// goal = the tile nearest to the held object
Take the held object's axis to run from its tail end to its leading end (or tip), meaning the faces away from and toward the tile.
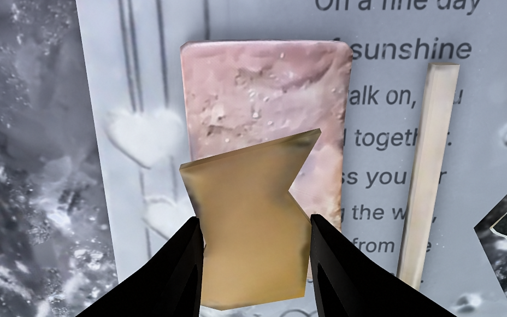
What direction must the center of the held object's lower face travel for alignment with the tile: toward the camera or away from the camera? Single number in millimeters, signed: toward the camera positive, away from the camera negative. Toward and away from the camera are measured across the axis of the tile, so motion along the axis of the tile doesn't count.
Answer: -0.9

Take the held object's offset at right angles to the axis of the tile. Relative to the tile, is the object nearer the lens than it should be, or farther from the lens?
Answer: Nearer

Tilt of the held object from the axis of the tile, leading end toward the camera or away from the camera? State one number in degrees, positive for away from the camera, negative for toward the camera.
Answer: -7

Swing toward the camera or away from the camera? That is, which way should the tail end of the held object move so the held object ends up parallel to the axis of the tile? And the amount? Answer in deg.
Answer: 7 degrees toward

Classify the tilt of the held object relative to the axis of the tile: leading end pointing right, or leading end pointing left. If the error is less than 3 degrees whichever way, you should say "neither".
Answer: neither

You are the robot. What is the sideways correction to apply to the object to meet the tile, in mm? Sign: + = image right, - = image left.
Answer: +10.4 mm

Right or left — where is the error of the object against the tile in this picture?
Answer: Left

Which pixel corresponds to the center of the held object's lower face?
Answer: (245, 227)

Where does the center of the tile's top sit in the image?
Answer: (269, 175)

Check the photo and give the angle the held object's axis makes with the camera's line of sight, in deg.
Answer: 40

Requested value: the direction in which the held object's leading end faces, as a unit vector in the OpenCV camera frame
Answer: [0.01, -0.45, 0.89]

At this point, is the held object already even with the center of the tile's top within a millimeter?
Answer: No

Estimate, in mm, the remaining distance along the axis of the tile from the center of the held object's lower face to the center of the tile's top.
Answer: 39.3 mm

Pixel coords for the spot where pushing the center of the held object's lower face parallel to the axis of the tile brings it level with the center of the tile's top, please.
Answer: (245, 175)

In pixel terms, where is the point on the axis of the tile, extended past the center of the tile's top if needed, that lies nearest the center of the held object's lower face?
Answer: (277, 228)
